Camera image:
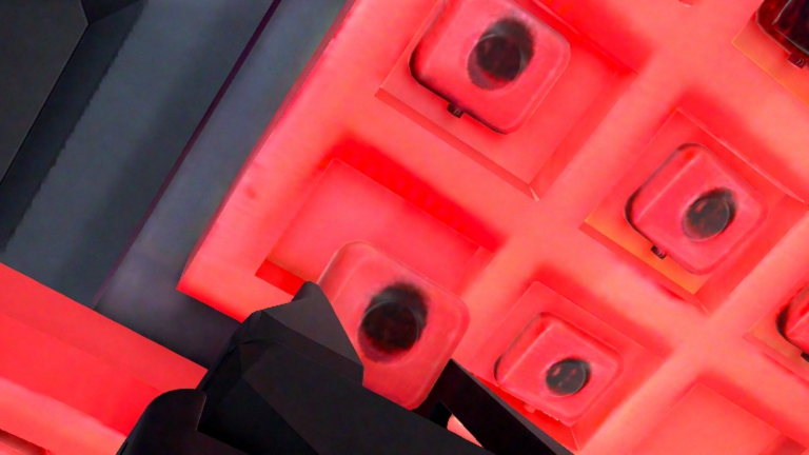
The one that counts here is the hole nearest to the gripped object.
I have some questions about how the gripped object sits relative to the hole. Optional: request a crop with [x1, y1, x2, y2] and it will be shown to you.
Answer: [140, 35, 560, 455]
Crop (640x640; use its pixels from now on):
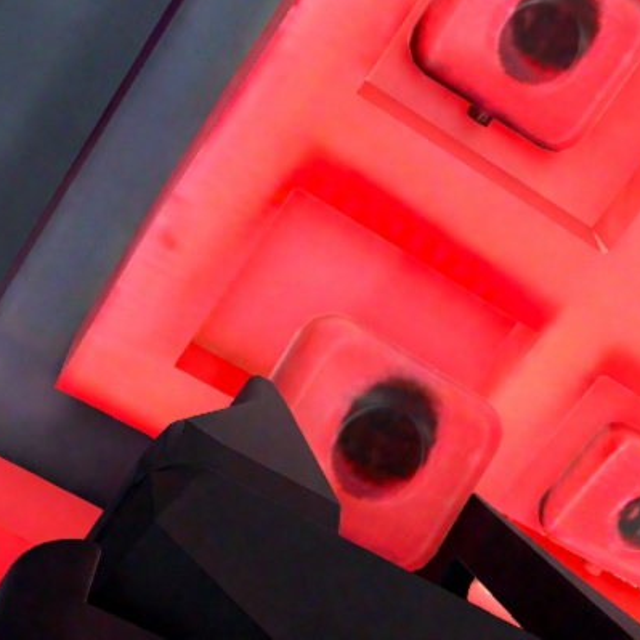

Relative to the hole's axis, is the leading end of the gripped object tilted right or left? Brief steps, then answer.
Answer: Leading end at [363, 438]
10 mm back along its center line: [376, 453]
If it were straight, that would be at [365, 470]
The difference has a component of 11.9 px right
At about 5.97 px/mm, that's 11.9 / 5.97 = 2.0 mm
Its rear end leans asin(2.0 / 10) = 12° that way, so its leading end points left
Answer: left

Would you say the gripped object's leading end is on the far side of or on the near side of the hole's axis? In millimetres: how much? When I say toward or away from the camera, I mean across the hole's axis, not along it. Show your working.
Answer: Leading end at [363, 438], hole at [359, 350]
Gap along the axis ≈ 39.3 mm
Pushed straight in, it lands at [356, 337]
Its miss has a component of 13.2 px to the near side
Scale that way ≈ 4.25 px/mm
Offset = 13.2 / 4.25 = 3.1 mm
Answer: near side, 3.1 mm

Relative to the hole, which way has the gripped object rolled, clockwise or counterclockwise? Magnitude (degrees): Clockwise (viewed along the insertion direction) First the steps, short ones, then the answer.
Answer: Across its leading end, its midline runs from [311, 522] to [414, 355]
Matched to the hole, that would run from [313, 523] to [412, 354]
So it's rolled about 1° clockwise
Answer: clockwise, 1°

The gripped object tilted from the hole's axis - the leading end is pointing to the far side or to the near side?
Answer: far side

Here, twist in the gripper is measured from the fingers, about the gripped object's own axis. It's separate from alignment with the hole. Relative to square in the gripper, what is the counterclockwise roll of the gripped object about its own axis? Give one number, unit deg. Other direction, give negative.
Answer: -1
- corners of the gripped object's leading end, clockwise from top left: [316, 295], [506, 411], [406, 573], [210, 467]
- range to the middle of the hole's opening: 23.0 cm
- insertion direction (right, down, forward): [-0.07, -0.42, 0.91]
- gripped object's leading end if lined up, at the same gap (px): [366, 453]
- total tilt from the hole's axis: 20°
